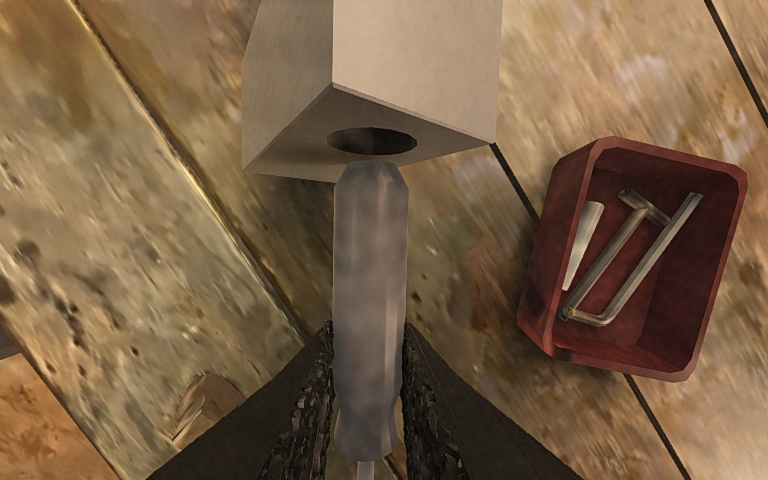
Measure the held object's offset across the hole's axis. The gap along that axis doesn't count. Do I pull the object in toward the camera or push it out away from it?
Pull it in toward the camera, 10.5 mm.
